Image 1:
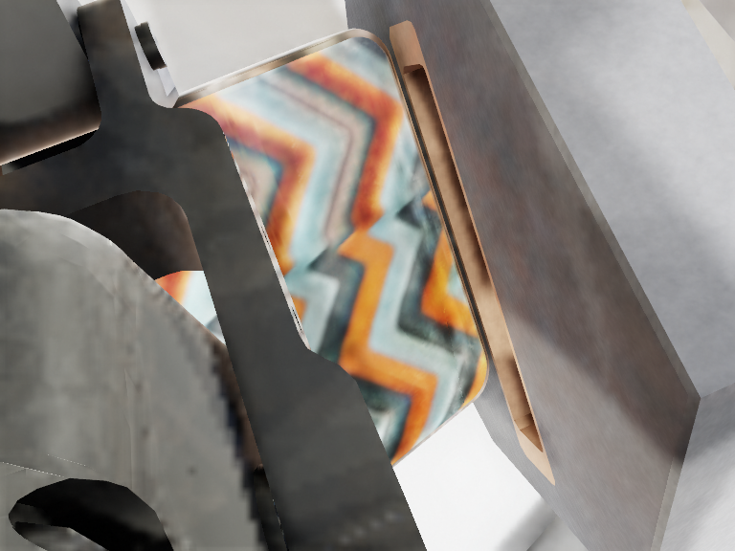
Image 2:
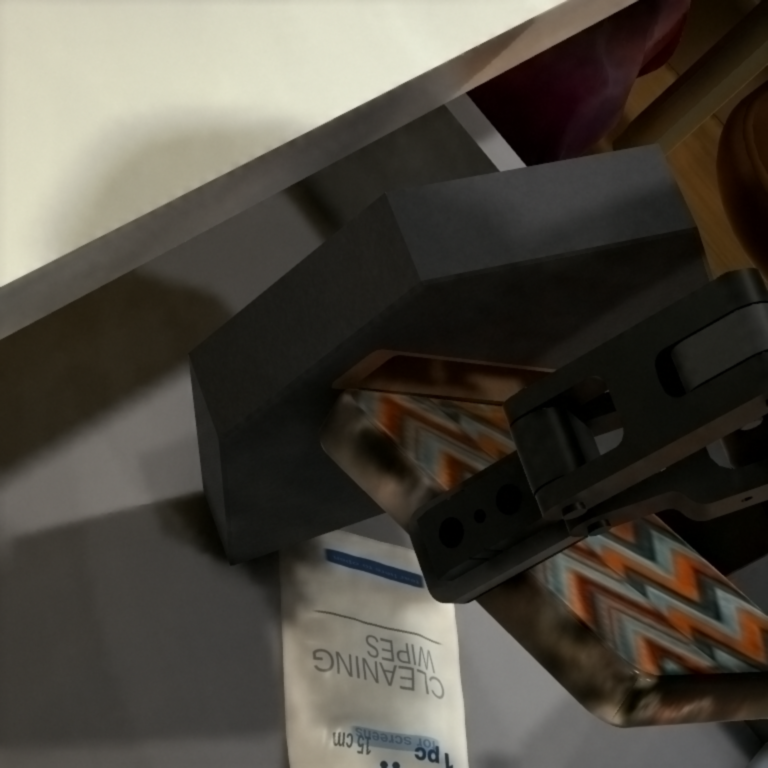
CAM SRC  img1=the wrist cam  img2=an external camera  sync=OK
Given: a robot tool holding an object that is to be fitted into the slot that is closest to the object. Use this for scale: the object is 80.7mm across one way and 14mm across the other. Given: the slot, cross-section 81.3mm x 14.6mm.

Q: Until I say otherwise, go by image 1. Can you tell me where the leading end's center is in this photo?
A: (423, 215)
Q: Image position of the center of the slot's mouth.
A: (475, 267)
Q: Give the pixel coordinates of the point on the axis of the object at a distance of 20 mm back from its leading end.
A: (352, 258)
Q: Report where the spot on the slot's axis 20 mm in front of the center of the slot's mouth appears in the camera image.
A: (382, 305)
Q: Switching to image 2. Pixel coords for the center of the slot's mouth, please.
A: (486, 382)
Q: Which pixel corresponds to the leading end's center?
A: (426, 419)
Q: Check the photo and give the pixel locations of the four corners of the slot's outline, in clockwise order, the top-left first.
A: (352, 386), (395, 354), (607, 378), (566, 407)
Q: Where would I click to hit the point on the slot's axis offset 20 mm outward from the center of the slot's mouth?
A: (516, 455)
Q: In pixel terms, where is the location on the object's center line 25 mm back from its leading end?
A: (492, 481)
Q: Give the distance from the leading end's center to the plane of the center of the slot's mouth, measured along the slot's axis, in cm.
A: 0.35
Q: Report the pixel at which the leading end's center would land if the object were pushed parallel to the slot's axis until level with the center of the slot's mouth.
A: (421, 407)
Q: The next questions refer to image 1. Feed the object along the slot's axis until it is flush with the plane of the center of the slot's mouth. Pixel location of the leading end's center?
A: (438, 209)
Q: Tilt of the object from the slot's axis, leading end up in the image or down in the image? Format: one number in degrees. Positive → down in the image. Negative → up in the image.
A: -9
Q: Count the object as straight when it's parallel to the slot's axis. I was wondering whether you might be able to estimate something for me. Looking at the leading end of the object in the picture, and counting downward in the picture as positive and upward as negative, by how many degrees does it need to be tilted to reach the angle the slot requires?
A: +9°
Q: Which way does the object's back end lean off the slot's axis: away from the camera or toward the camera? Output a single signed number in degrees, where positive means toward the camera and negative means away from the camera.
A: 24
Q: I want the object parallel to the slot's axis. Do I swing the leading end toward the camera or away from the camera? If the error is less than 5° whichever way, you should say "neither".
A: toward
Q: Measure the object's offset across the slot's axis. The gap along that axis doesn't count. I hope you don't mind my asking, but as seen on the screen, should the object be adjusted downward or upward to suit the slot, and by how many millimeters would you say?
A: Downward, 13.7 mm
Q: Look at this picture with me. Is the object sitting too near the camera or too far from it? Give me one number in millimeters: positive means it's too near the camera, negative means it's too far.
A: -9.6 mm
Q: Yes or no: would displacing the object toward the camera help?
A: Yes
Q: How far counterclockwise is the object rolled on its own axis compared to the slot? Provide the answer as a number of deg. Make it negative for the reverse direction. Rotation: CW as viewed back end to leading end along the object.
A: -2
